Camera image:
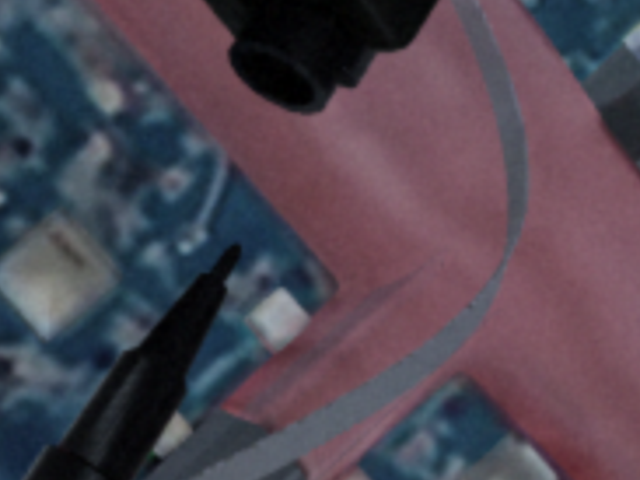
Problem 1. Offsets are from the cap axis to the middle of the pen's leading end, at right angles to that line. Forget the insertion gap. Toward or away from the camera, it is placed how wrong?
Too far away from the camera
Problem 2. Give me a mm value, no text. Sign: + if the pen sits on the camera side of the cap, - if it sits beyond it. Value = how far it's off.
-1.9
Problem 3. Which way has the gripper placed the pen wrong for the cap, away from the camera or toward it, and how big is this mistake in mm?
Away from the camera, 1.9 mm.
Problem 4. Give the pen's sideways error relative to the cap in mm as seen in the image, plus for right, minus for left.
+5.7 mm
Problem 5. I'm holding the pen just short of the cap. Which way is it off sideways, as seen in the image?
Right.
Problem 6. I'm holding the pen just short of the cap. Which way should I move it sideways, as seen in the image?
Left.
